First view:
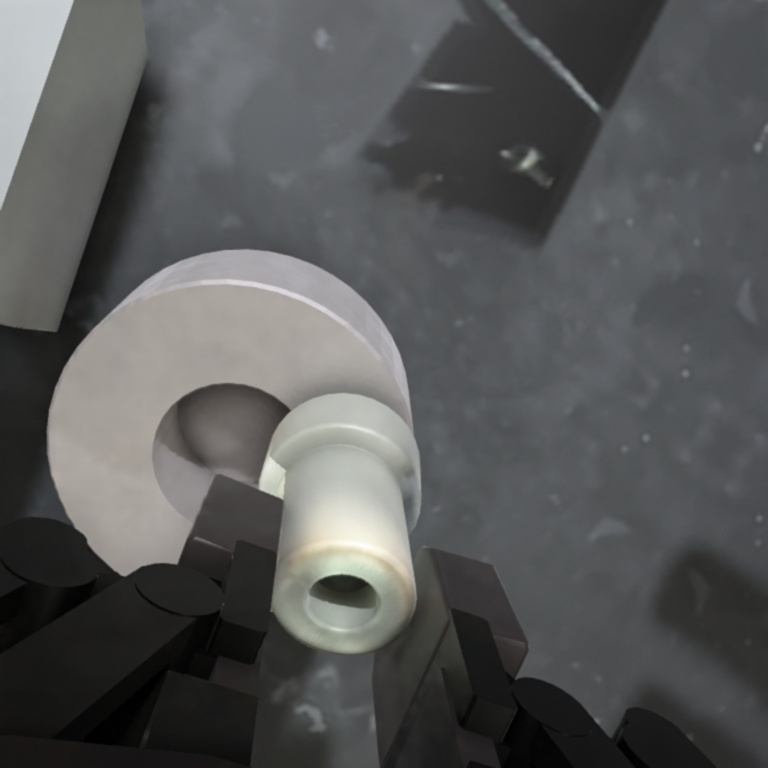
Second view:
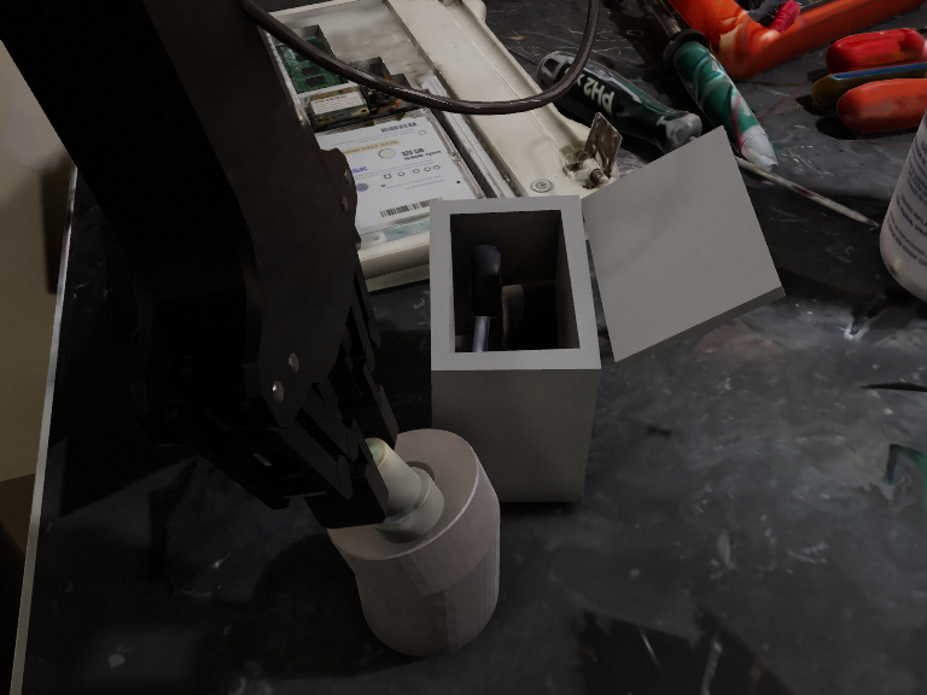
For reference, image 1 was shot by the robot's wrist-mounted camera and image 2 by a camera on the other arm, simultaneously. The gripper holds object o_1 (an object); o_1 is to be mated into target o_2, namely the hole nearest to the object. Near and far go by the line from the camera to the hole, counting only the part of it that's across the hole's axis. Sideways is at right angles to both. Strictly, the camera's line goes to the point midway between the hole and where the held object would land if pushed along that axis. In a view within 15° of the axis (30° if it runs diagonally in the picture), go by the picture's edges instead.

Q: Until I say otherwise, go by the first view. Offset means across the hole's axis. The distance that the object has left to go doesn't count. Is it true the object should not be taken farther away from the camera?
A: No
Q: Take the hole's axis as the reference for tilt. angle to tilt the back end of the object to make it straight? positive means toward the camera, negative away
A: +3°
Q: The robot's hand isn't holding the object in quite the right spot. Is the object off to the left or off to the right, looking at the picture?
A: It's off to the right.
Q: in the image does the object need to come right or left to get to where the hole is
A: left
